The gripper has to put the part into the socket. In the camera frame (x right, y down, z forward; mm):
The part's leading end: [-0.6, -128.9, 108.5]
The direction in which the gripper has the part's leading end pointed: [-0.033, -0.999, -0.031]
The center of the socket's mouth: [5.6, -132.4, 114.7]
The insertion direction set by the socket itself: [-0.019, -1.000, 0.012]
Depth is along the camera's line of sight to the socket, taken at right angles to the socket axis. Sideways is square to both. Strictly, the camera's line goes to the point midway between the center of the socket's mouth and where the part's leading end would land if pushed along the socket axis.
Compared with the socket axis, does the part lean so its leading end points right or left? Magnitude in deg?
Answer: left, 1°
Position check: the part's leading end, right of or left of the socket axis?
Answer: left
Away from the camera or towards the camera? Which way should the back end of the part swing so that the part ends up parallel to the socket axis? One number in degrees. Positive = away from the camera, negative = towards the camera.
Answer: -2
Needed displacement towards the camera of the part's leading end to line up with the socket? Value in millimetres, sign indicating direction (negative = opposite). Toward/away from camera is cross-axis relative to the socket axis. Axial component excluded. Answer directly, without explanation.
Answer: -6.5
